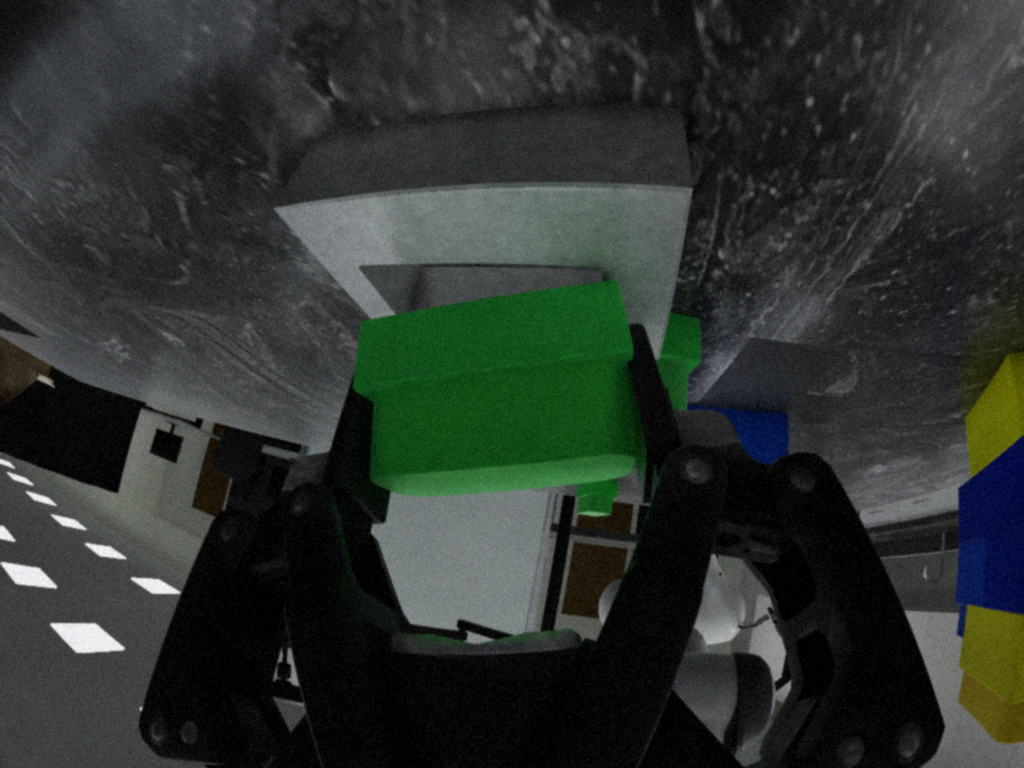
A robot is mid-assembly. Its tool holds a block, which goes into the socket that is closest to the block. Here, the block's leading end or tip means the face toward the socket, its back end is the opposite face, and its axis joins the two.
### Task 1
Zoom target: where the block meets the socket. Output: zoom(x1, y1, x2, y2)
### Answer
zoom(280, 60, 780, 560)
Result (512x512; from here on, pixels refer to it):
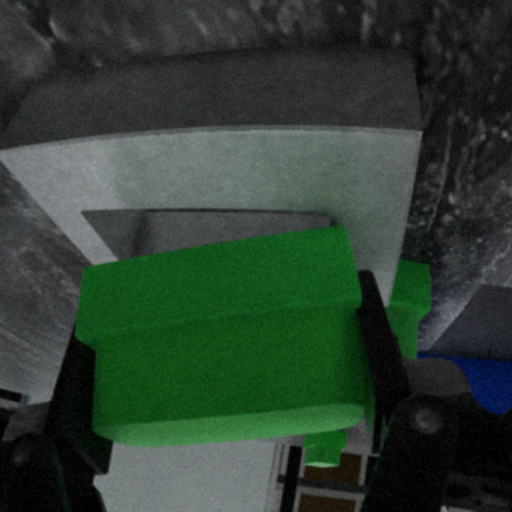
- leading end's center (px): (221, 278)
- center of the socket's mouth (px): (208, 245)
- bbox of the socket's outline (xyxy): [78, 210, 332, 282]
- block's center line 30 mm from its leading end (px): (227, 393)
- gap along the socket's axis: 0.0102 m
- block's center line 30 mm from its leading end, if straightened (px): (197, 393)
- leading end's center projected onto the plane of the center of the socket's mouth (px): (228, 244)
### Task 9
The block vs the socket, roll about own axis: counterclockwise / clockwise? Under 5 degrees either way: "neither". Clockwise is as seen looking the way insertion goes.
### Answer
neither
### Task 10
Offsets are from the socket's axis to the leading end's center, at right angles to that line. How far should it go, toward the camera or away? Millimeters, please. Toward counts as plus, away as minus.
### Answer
-2.5 mm
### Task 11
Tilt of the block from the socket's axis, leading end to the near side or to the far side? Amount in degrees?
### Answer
far side, 6 degrees
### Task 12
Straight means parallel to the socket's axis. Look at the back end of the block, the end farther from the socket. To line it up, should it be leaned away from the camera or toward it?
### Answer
Away
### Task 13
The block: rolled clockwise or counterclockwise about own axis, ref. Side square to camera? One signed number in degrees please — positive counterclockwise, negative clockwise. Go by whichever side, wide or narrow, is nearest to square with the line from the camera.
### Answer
11
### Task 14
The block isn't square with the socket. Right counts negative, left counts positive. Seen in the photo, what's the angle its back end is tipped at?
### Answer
-12°
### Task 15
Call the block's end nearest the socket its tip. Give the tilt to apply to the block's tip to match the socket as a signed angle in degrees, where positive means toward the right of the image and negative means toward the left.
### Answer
+12°
